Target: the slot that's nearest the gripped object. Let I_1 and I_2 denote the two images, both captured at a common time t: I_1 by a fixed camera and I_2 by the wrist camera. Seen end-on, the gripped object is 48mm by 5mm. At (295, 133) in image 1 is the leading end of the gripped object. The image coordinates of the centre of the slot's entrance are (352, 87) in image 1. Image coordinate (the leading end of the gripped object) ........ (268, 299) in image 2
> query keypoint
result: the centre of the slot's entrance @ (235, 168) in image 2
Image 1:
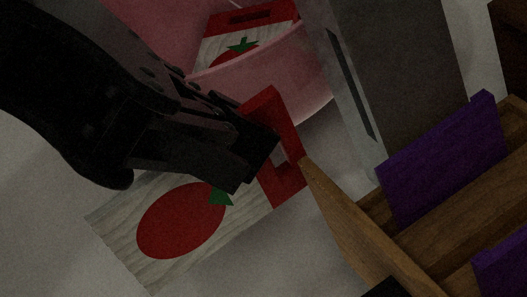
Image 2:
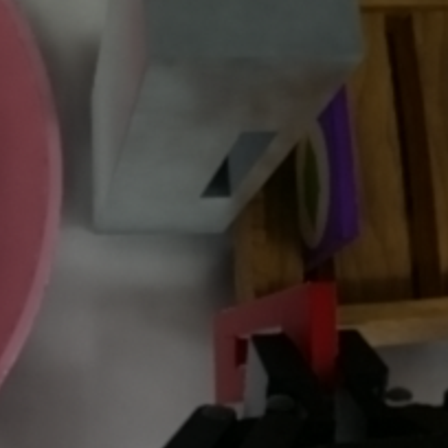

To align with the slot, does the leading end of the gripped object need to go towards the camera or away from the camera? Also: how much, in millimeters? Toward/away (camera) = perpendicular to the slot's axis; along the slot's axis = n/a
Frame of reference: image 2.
away, 0.4 mm
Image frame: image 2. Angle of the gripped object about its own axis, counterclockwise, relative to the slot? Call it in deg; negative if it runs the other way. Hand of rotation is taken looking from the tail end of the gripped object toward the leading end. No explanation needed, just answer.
-10
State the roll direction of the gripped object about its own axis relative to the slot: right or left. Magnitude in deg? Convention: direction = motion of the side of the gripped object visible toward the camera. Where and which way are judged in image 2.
right, 10°
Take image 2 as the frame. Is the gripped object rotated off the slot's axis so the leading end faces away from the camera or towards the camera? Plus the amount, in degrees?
towards, 1°
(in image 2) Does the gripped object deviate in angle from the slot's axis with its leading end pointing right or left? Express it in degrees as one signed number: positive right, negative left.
1
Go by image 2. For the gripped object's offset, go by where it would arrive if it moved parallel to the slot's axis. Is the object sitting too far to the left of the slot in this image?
No
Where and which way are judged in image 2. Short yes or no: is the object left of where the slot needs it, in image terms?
No
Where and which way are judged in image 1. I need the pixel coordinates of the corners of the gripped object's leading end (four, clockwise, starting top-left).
(271, 83), (279, 92), (317, 178), (310, 170)
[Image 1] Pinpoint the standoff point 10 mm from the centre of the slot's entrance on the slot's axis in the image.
(329, 104)
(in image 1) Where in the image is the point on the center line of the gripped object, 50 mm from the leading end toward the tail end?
(171, 222)
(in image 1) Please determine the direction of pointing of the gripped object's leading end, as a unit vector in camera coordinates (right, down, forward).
[0.81, -0.57, 0.12]
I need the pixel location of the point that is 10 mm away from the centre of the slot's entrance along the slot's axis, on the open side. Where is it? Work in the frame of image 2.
(237, 218)
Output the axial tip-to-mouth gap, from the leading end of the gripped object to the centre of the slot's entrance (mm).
26.0 mm
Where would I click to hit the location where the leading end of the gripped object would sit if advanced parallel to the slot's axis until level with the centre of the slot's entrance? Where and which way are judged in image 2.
(260, 165)
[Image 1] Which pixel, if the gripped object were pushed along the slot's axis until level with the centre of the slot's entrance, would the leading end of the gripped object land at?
(359, 90)
